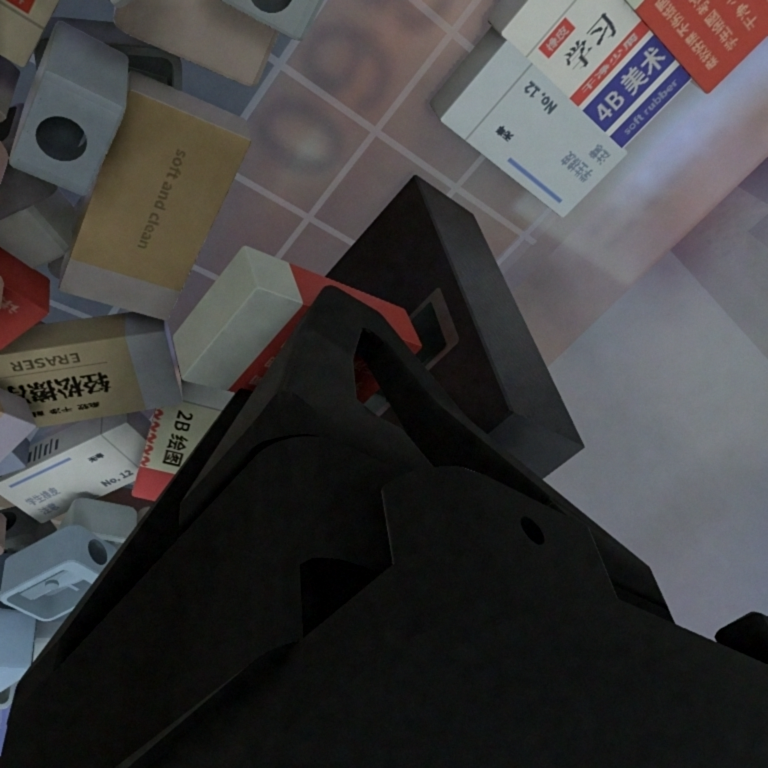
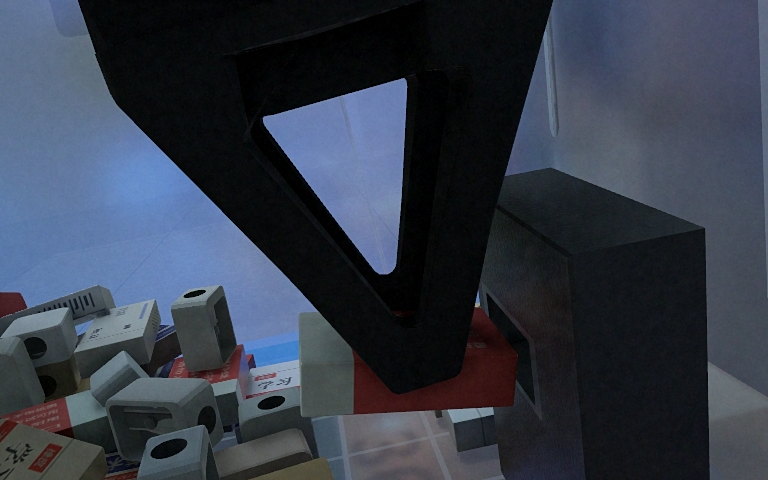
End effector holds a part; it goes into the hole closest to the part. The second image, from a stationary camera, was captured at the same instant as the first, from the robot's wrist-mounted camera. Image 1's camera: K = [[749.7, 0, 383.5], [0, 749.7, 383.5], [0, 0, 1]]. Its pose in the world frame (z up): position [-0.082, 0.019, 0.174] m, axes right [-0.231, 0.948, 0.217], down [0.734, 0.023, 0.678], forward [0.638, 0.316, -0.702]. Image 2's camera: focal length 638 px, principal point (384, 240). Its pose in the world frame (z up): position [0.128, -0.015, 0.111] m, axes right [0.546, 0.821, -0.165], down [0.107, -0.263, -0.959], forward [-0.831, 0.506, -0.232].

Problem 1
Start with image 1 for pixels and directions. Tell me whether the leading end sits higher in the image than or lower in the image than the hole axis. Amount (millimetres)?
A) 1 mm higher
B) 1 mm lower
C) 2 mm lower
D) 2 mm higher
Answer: C
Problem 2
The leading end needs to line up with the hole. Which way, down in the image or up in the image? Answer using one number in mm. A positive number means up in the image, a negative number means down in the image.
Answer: 2
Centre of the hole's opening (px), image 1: (394, 365)
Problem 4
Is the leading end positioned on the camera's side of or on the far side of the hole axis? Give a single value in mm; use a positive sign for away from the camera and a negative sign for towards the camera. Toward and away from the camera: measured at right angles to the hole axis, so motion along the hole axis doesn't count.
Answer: 1
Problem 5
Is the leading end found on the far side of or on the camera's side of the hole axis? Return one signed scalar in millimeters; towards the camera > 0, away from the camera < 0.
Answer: -1
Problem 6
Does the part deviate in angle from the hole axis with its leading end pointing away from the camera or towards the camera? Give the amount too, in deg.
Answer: Away, 9 deg
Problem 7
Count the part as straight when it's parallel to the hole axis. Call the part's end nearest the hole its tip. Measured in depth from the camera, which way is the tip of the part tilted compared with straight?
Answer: Away from the camera
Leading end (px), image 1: (376, 365)
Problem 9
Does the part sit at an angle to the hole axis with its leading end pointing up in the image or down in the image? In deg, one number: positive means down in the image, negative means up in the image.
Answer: -6
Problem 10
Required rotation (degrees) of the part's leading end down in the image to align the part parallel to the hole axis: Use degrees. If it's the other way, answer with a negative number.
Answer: 6
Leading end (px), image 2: (496, 352)
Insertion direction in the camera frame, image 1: [0.75, 0.34, 0.57]
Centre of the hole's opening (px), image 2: (508, 344)
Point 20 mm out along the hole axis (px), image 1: (326, 331)
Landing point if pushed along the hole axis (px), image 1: (388, 370)
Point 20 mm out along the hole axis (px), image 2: (423, 362)
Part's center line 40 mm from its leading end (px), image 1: (229, 319)
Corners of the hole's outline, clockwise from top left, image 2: (485, 291), (528, 341), (535, 406), (492, 346)
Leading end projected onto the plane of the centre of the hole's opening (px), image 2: (512, 349)
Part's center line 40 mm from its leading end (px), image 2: (318, 359)
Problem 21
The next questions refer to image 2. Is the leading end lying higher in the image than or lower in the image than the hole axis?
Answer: Lower
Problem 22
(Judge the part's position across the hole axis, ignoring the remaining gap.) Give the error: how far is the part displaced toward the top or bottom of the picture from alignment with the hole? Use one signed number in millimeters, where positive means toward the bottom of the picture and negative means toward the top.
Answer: +1 mm
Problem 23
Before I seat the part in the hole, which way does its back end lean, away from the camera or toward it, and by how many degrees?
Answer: Toward the camera, by 5 degrees.
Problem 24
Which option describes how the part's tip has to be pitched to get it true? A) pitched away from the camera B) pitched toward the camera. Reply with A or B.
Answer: B
